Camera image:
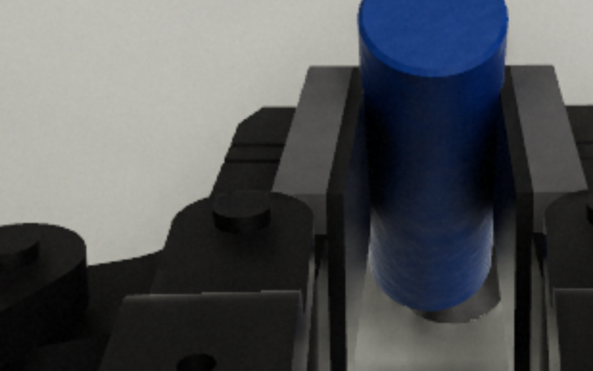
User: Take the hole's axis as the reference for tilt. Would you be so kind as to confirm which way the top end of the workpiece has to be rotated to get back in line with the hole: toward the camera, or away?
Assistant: Toward

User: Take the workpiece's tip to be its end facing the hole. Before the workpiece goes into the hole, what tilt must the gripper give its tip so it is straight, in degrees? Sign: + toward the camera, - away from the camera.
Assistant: -15°

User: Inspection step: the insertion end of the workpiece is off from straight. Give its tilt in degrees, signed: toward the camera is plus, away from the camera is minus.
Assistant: 15°

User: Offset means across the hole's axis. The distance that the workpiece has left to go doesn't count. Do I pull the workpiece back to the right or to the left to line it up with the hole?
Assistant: right

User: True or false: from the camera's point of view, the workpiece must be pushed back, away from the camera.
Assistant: True
